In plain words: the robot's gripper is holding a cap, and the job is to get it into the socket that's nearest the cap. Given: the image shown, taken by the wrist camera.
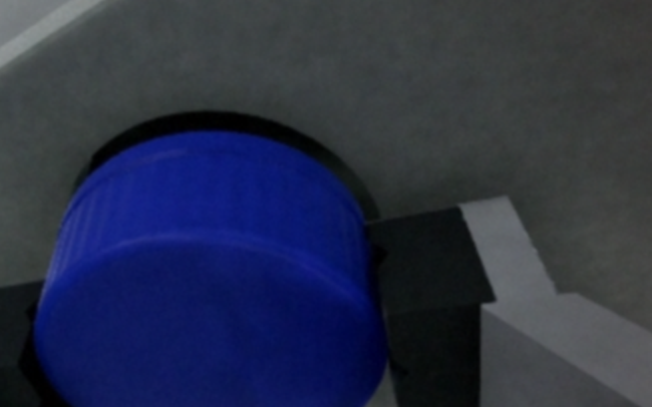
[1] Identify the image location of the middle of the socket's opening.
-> (217, 257)
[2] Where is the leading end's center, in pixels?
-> (210, 263)
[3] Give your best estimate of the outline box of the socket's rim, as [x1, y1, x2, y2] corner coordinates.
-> [65, 110, 385, 364]
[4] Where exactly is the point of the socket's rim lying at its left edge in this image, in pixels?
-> (65, 218)
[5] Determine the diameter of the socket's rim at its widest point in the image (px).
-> 325 px
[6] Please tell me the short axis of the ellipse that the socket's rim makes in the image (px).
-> 249 px
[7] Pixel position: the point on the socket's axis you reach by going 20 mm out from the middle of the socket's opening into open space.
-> (189, 362)
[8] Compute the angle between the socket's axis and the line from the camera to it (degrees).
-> 40.2 degrees
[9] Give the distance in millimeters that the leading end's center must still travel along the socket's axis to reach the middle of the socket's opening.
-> 4.8 mm
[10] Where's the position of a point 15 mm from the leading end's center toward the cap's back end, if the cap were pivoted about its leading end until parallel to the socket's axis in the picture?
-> (189, 345)
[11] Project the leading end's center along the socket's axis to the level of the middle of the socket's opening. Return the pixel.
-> (216, 241)
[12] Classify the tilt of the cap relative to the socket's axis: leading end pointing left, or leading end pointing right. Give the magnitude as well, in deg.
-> left, 7.0 degrees
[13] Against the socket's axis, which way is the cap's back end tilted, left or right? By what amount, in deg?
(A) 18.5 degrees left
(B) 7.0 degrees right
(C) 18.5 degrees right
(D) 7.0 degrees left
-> B
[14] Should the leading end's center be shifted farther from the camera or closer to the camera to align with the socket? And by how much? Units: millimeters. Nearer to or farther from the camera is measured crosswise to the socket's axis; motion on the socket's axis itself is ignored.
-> farther, 2.8 mm
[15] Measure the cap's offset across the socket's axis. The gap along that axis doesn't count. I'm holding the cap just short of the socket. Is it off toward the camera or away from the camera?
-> It's off toward the camera.
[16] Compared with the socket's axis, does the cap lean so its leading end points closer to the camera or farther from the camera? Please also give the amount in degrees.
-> closer, 0.7 degrees
